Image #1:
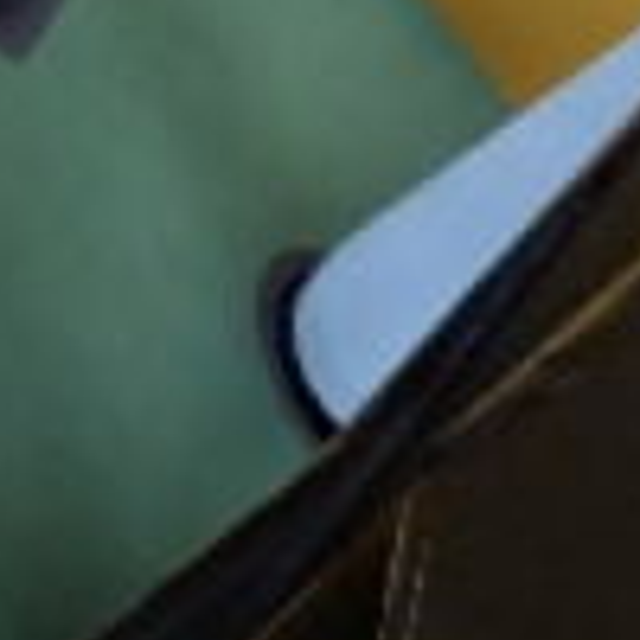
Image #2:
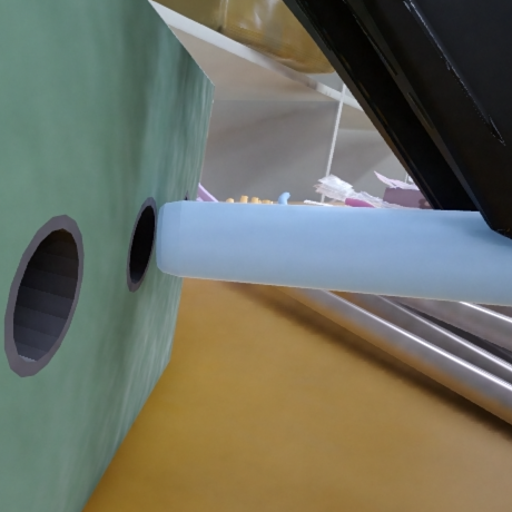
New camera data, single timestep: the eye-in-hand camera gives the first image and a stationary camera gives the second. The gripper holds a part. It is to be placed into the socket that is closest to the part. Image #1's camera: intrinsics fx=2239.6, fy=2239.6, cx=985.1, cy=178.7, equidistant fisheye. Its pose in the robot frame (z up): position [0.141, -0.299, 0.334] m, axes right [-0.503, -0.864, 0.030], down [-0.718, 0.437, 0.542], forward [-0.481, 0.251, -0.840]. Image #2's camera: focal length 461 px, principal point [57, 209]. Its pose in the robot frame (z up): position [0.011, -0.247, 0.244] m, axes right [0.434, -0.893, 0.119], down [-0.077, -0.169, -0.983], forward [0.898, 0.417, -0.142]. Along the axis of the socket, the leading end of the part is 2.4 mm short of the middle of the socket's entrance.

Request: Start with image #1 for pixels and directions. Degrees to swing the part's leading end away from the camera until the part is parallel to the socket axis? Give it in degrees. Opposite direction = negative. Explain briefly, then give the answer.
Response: Leading end at [365, 367]
10 mm back along its center line: [476, 292]
If it were straight, that would be at [496, 297]
The difference has a component of 12.8 px nearer to the camera
At about 7.93 px/mm, that's 12.8 / 7.93 = 1.6 mm
Its rear end leans asin(1.6 / 10) = 9° that way, so its leading end points further from the camera
Final answer: -9
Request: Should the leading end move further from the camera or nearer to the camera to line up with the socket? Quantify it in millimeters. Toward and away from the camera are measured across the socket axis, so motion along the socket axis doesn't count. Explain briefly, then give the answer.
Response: Image #1: leading end at [365, 367], socket at [351, 377]
Image #2: leading end at [159, 237], socket at [142, 244]
Let g be the gap along the axis, d the offset away from image #1's camera, and s the offset downward in image #1
s ≈ -0.2 mm
In image #1 it looks 1.0 mm out along the axis: 0.85 g + 0.52 d = 1.0
In image #2 it looks -1.8 mm across the axis (down is positive): 0.96 d - 0.26 s = -1.8
Solving: g = 2.4 mm, d = -1.9 mm
Final answer: further, 1.9 mm
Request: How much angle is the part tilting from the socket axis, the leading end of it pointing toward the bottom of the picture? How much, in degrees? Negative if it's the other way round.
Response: 4
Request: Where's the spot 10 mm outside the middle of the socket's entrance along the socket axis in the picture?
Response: [479, 309]
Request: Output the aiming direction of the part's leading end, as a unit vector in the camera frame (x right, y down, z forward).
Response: [-0.78, 0.47, 0.41]
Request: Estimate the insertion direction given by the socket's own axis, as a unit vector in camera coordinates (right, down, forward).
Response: [-0.86, 0.44, 0.25]
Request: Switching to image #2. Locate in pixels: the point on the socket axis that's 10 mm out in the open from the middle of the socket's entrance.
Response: [202, 256]
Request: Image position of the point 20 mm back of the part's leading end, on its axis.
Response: [287, 245]
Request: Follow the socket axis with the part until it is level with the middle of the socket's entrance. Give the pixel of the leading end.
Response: [145, 234]
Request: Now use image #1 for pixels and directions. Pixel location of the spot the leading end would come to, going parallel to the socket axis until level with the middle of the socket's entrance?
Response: [336, 382]
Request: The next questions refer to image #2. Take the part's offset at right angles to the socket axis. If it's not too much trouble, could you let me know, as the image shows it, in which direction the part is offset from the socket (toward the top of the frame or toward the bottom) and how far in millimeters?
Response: Toward the top of the frame, 1.8 mm
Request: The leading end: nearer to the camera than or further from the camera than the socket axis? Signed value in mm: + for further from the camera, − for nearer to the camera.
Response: 0.7
